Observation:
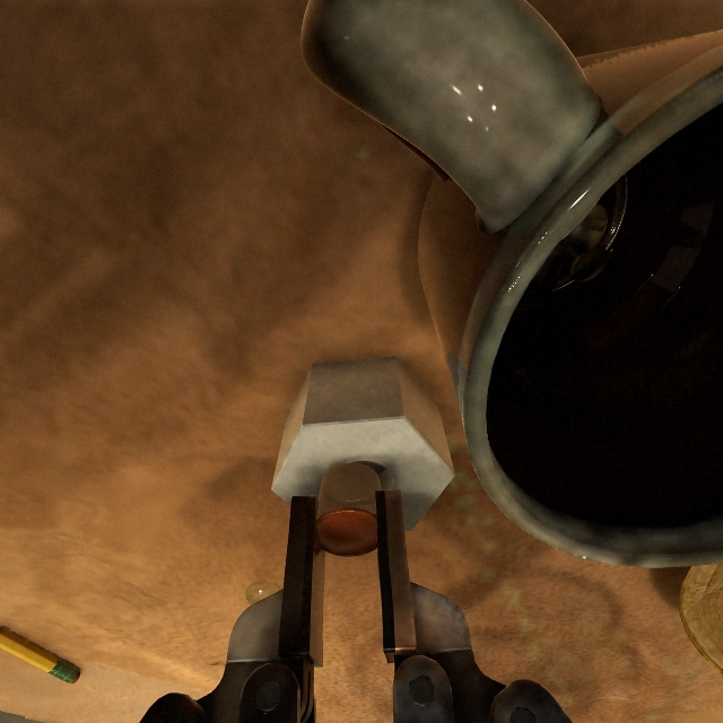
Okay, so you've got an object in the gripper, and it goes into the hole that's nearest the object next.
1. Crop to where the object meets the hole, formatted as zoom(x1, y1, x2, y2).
zoom(270, 430, 410, 570)
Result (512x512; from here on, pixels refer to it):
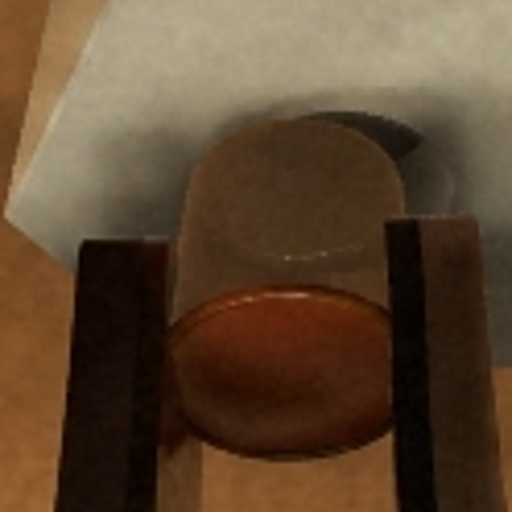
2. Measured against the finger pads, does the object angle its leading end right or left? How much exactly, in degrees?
0 degrees
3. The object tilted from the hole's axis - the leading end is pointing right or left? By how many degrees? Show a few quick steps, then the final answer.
Leading end at (295, 188)
10 mm back along its center line: (292, 286)
If it were straight, that would be at (293, 285)
The difference has a component of 1.4 px left
At about 12.62 px/mm, that's 1.4 / 12.62 = 0.1 mm
Its back end leans asin(0.1 / 10) = 1° that way, so its leading end points right
Answer: right, 1 degree
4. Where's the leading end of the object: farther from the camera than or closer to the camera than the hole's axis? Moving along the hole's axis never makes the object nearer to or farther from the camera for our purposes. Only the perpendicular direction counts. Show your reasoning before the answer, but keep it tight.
Leading end at (295, 188), hole at (337, 195)
Gap along the axis ≈ 1.6 mm
Pushed straight in, it lands at (295, 174)
Its miss has a component of 20.8 px closer to the camera
Scale that way ≈ 8.19 px/mm
Offset = 20.8 / 8.19 = 2.5 mm
Answer: closer
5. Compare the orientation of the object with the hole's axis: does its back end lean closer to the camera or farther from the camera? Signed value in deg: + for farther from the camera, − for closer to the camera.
1
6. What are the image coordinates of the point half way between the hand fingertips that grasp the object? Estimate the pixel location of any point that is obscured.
(291, 280)
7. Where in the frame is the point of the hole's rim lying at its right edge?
(454, 195)
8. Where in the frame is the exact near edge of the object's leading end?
(294, 110)
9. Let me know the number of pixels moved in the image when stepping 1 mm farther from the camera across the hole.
8.1
